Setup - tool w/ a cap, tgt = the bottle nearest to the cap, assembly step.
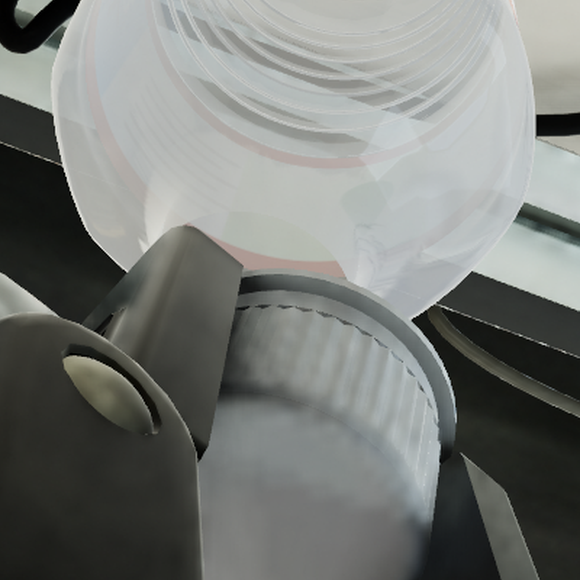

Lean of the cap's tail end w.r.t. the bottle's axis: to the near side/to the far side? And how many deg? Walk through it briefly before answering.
Leading end at [296, 405]
10 mm back along its center line: [273, 478]
If it were straight, that would be at [283, 483]
The difference has a component of 1.7 px to the near side
At about 9.82 px/mm, that's 1.7 / 9.82 = 0.2 mm
Its tail end leans asin(0.2 / 10) = 1° that way, so its leading end points to the far side
Answer: near side, 1°
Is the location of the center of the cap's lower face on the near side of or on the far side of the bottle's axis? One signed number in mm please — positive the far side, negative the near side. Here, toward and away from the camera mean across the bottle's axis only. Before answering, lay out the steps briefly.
Leading end at [296, 405], bottle at [260, 249]
Gap along the axis ≈ 32.1 mm
Pushed straight on, it lands at [326, 227]
Its miss has a component of 34.4 px to the near side
Scale that way ≈ 7.8 px/mm
Offset = 34.4 / 7.8 = 4.4 mm
Answer: -4.4
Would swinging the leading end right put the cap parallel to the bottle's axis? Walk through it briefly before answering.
Leading end at [296, 405]
10 mm back along its center line: [273, 478]
If it were straight, that would be at [283, 483]
The difference has a component of 11.0 px left
At about 12.66 px/mm, that's 11.0 / 12.66 = 0.9 mm
Its tail end leans asin(0.9 / 10) = 5° that way, so its leading end points right
Answer: no
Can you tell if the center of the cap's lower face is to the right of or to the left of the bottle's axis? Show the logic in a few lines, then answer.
Leading end at [296, 405], bottle at [260, 249]
Gap along the axis ≈ 32.1 mm
Pushed straight on, it lands at [326, 227]
Its miss has a component of 59.7 px right
Scale that way ≈ 8.98 px/mm
Offset = 59.7 / 8.98 = 6.6 mm
Answer: right
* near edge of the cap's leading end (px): [328, 271]
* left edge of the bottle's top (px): [156, 226]
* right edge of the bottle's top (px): [364, 271]
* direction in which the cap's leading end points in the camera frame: [0.17, -0.42, 0.89]
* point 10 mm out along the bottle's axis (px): [248, 296]
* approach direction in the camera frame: [0.09, -0.45, 0.89]
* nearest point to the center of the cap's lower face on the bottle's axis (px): [213, 429]
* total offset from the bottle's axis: 8.0 mm
